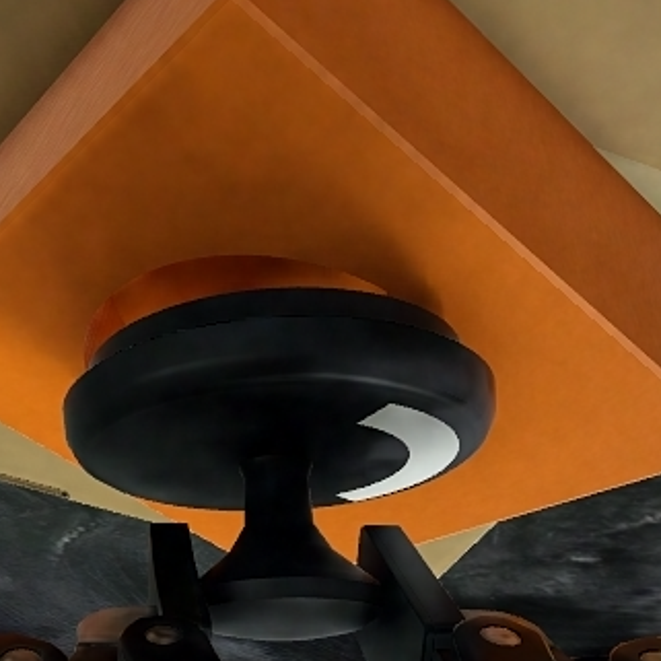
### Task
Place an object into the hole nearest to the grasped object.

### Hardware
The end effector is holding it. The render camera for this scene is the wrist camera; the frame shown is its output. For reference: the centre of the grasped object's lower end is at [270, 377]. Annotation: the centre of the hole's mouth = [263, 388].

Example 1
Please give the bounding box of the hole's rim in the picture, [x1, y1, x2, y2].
[84, 255, 460, 487]
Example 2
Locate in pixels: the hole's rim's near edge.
[286, 258]
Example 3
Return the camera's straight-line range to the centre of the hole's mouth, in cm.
19.6 cm
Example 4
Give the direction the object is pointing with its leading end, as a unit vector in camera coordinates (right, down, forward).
[0.00, -0.93, 0.36]
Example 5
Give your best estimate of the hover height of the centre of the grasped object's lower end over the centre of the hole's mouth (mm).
10.6
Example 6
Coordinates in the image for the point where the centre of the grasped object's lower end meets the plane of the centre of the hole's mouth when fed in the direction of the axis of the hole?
[277, 333]
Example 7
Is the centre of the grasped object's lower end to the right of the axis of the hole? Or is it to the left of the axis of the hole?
Right
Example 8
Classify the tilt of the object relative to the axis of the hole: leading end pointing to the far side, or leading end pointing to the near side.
Near side
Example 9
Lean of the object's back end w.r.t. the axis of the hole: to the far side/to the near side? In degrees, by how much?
13 degrees to the far side
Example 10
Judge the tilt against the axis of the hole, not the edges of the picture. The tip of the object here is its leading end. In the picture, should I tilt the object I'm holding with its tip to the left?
No
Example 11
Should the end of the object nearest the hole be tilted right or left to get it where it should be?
right
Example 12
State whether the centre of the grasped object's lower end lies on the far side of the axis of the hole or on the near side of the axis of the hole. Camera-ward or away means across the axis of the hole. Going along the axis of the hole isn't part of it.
Near side
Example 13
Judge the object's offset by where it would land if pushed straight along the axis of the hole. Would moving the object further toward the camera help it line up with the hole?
No
